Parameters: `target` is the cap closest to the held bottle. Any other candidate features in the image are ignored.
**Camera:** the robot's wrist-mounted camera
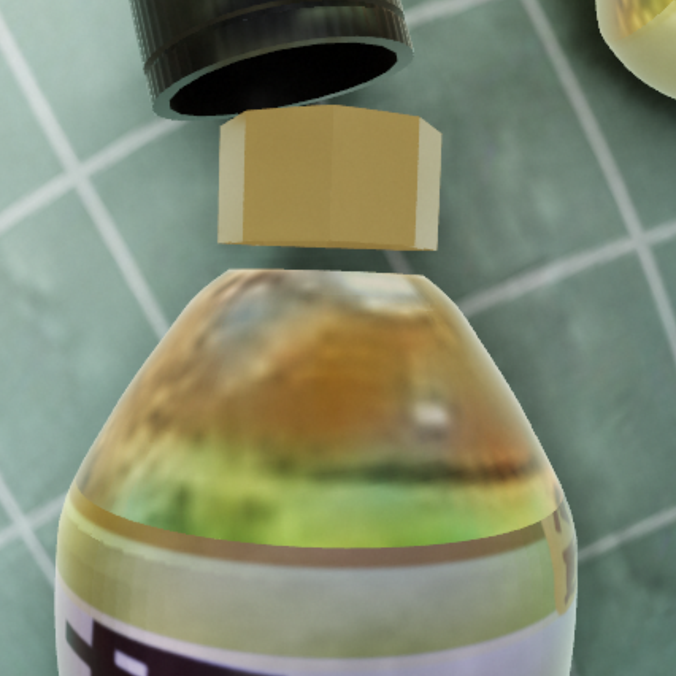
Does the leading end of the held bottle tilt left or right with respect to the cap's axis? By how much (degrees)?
right, 14°

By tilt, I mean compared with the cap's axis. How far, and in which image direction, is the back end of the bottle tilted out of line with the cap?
14° to the left
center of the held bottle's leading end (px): (331, 126)
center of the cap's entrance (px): (283, 81)
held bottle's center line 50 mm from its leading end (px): (318, 529)
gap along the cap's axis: 7 mm
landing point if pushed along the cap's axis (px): (318, 74)
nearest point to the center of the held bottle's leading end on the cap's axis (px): (296, 134)
